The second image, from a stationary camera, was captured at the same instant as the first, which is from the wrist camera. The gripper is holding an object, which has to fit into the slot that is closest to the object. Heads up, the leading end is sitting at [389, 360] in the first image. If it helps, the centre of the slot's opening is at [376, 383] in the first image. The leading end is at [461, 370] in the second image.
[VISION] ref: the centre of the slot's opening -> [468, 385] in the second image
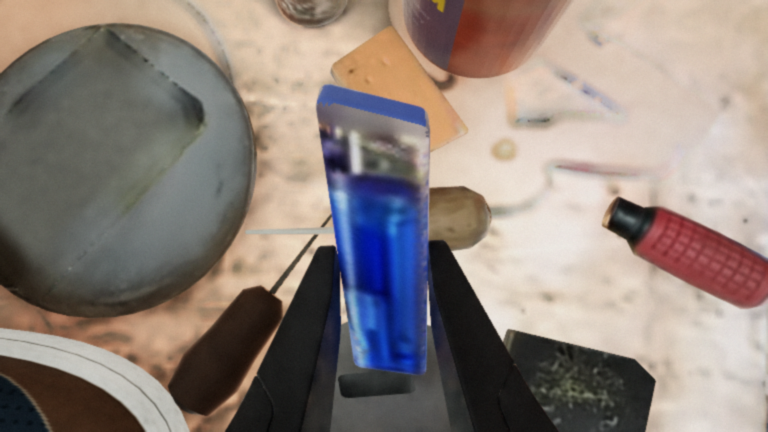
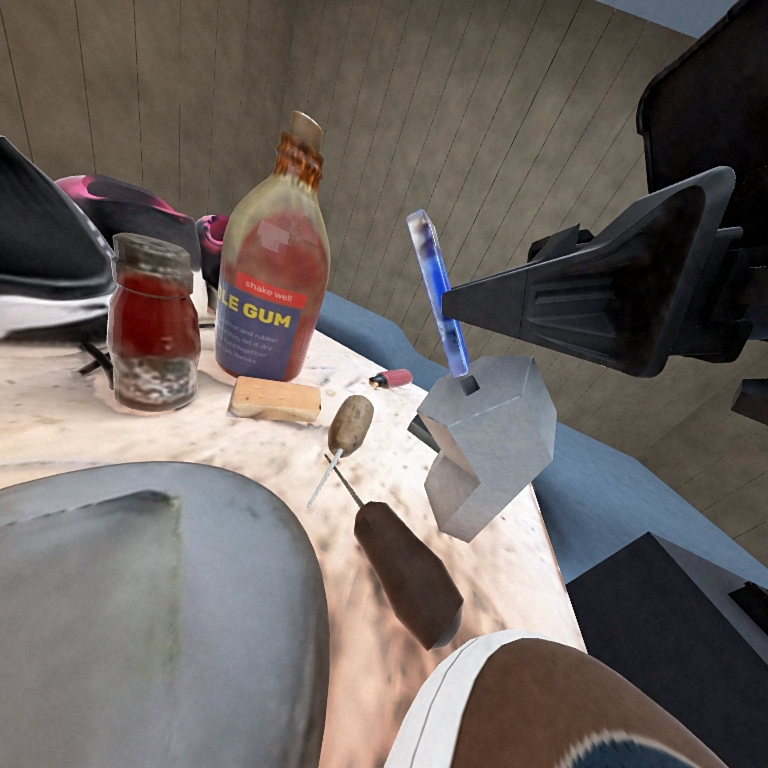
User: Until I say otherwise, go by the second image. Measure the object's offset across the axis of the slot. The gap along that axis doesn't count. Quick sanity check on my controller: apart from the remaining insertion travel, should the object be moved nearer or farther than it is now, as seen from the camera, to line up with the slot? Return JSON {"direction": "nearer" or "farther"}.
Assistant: {"direction": "nearer"}
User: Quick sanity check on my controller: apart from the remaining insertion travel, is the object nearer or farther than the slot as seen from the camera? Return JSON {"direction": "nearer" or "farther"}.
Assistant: {"direction": "farther"}
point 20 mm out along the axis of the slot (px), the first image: [370, 329]
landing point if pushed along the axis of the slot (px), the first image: [391, 383]
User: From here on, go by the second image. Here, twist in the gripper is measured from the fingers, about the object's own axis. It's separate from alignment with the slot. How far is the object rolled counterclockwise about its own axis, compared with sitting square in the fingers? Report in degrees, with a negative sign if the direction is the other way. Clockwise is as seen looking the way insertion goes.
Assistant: -12
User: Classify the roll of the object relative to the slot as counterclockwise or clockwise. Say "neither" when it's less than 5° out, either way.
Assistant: clockwise
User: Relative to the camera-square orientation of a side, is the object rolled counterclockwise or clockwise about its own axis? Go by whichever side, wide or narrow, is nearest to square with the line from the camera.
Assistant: clockwise
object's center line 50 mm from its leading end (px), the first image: [380, 226]
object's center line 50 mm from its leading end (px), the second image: [437, 284]
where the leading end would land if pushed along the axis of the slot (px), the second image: [467, 381]
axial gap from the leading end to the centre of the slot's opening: 8.5 mm
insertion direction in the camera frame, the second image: [0.54, 0.80, 0.27]
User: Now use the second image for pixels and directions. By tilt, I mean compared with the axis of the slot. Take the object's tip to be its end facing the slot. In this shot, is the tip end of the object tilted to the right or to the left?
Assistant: It's tilted to the left.
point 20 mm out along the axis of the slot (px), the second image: [453, 356]
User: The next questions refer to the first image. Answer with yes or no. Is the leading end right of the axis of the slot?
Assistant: yes
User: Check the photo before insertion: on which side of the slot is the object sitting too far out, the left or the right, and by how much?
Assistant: The right, 4.5 mm
